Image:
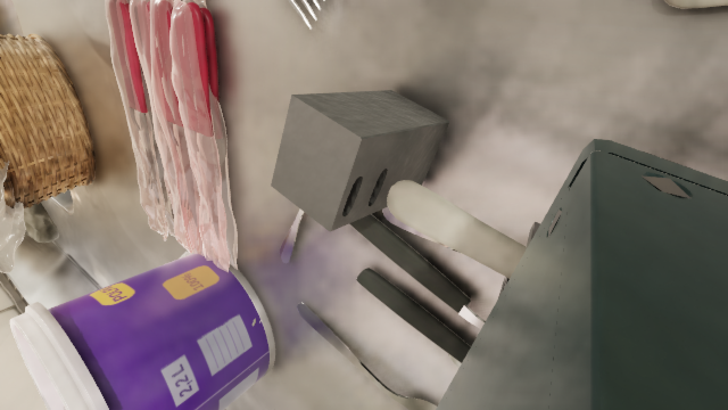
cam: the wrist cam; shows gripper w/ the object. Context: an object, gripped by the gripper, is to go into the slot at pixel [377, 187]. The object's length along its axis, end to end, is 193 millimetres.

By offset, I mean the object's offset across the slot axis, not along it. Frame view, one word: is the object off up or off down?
up
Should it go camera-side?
No.
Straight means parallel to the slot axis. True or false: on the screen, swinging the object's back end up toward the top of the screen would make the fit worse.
True
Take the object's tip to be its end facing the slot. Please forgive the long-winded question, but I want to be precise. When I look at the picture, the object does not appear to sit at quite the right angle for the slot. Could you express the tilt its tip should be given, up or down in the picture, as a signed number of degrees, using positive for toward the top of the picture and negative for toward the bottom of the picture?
+4°
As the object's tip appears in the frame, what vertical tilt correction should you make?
Tip tilted up
